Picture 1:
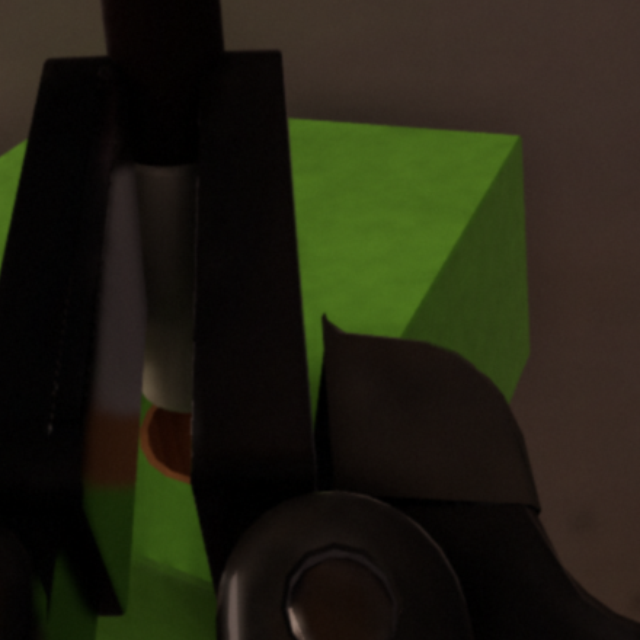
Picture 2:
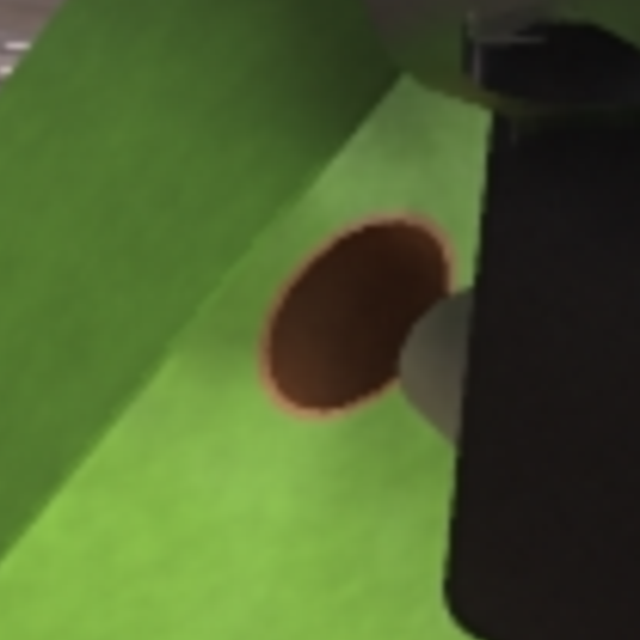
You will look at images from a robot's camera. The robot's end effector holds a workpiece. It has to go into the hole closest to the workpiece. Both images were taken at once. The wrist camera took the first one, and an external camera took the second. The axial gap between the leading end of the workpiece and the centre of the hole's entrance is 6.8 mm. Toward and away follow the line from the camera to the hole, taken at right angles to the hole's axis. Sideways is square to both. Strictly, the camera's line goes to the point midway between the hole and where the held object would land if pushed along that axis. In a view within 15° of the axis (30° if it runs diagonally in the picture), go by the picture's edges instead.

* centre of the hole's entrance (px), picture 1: (221, 422)
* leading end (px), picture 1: (190, 382)
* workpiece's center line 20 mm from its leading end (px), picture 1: (179, 196)
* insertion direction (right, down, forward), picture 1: [0.17, 0.91, 0.38]
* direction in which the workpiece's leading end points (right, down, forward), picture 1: [0.05, 0.93, 0.36]
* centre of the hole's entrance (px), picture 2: (360, 320)
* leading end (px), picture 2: (461, 345)
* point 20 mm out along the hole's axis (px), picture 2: (602, 497)
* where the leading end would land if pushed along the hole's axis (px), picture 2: (390, 297)
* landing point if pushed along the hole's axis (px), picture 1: (201, 437)

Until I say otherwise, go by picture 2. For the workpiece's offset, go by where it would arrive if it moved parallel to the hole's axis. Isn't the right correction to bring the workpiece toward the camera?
Yes

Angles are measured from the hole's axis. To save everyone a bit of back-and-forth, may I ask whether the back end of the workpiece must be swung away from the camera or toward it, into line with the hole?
Away

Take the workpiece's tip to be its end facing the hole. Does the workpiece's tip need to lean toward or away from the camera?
It needs to lean toward the camera.

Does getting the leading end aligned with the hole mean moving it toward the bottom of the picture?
yes

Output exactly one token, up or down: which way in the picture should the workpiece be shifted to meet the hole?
down

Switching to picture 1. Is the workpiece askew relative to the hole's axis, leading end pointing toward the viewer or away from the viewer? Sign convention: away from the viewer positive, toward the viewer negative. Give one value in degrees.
-1

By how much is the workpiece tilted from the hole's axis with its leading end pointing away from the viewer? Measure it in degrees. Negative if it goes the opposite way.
-1

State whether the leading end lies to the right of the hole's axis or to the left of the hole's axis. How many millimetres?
2.3 mm left

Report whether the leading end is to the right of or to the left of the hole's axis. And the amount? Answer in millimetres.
2.3 mm left
